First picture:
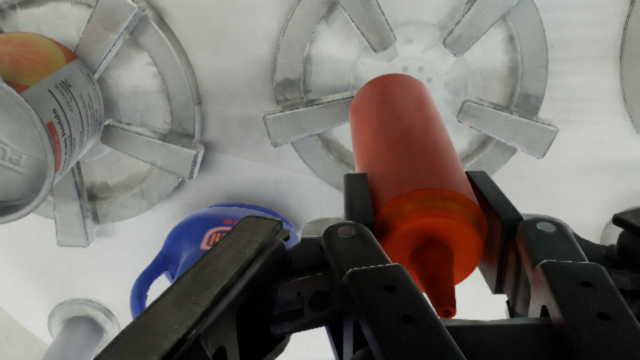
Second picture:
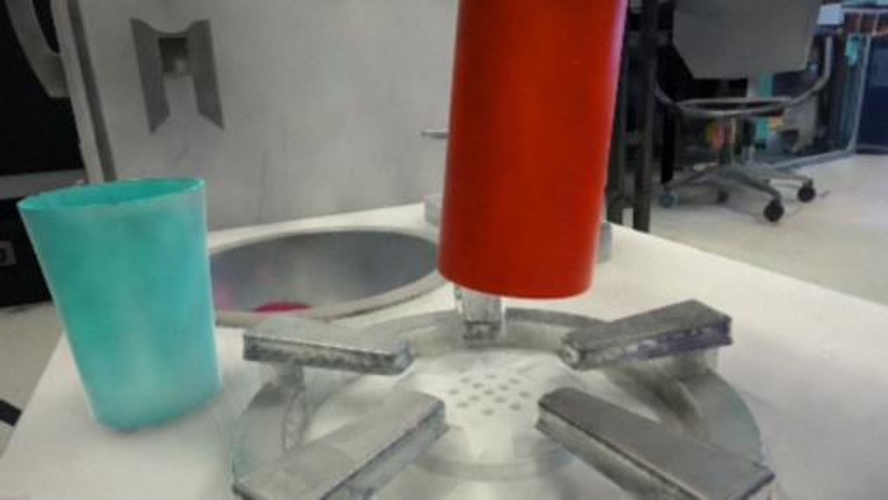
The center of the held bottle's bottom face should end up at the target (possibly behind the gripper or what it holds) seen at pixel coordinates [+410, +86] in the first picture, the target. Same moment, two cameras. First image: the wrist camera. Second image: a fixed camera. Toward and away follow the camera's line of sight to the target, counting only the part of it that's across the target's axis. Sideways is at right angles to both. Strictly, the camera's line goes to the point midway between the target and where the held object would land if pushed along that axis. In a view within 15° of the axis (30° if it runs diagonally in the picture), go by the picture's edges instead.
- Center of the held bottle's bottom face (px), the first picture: [391, 112]
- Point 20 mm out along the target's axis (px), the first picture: [417, 97]
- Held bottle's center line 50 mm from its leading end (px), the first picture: [408, 175]
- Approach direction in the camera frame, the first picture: [0.02, -0.40, 0.91]
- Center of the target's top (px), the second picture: [486, 391]
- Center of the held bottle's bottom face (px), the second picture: [512, 277]
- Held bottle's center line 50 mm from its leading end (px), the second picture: [537, 50]
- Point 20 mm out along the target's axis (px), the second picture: [484, 322]
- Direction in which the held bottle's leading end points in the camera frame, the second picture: [-0.08, 0.97, 0.22]
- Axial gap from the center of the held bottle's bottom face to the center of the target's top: 35.5 mm
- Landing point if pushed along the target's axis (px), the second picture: [515, 413]
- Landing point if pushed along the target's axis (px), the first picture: [383, 91]

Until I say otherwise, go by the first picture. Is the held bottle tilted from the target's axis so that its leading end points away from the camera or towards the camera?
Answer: Towards

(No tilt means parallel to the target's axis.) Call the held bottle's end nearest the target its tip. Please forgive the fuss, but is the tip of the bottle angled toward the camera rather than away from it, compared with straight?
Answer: Yes

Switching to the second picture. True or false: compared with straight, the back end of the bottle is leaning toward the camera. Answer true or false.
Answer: false

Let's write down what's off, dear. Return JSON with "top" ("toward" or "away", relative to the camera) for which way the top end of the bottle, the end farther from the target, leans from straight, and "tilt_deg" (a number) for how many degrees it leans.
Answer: {"top": "away", "tilt_deg": 4}
